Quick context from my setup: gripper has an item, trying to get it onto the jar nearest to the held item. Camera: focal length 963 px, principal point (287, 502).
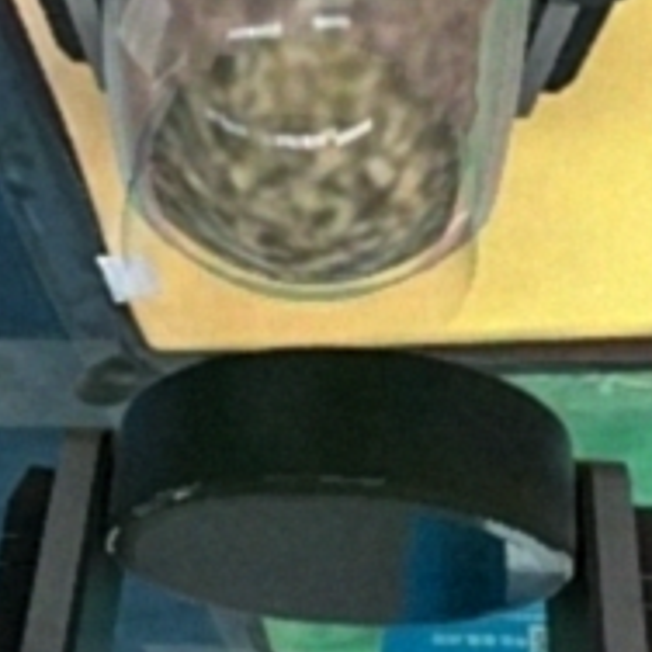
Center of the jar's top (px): (301, 219)
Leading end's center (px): (342, 454)
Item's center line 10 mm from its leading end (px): (338, 518)
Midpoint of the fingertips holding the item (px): (341, 476)
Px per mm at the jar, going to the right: 5.8
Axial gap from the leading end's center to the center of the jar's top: 48.9 mm
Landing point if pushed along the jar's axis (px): (355, 220)
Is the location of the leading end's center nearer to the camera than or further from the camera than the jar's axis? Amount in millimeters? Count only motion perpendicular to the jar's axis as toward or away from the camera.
0.7 mm nearer
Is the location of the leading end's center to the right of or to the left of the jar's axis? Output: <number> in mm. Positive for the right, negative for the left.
9.3
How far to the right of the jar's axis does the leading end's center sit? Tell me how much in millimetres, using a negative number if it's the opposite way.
9.3
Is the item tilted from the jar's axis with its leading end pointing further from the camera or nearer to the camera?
Nearer
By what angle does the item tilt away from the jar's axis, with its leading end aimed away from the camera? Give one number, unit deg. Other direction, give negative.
-11
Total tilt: 11 degrees
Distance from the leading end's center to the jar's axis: 9.4 mm
